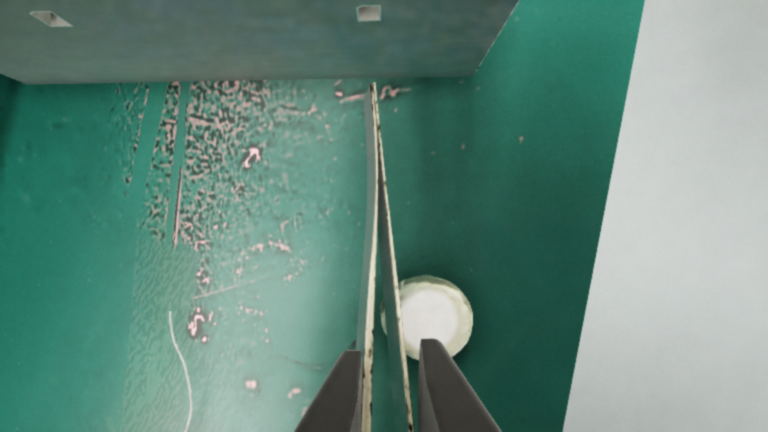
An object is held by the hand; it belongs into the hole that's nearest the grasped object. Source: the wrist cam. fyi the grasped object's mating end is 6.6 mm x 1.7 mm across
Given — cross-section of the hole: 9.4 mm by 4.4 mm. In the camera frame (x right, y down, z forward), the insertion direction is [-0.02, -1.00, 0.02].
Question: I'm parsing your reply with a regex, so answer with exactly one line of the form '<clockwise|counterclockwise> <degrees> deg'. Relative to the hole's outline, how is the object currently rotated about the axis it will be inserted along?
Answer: clockwise 15 deg
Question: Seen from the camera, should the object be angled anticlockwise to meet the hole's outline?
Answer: Yes
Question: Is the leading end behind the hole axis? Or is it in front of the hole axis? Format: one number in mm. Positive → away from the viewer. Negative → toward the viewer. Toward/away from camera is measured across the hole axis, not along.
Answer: -1.6
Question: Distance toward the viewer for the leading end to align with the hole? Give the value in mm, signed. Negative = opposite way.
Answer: -1.6
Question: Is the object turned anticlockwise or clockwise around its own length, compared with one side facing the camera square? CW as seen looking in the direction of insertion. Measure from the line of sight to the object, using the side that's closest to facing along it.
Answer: Clockwise
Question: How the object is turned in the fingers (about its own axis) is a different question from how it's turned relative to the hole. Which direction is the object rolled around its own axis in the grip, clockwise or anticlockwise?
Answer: Clockwise
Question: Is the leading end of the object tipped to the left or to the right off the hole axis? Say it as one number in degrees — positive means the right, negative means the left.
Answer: -1
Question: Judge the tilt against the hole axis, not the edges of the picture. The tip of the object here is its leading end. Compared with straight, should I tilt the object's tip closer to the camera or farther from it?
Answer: Closer to the camera.
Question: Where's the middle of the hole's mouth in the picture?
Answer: (368, 13)
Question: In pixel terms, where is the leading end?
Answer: (369, 89)
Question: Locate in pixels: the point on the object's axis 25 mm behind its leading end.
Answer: (373, 198)
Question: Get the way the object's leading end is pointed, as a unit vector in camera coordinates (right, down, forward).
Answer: [-0.04, -0.92, 0.40]
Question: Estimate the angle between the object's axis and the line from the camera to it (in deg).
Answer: 56
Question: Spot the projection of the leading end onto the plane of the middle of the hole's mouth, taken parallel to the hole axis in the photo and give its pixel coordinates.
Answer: (368, 11)
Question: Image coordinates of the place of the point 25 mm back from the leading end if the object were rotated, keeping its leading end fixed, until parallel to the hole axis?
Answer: (372, 209)
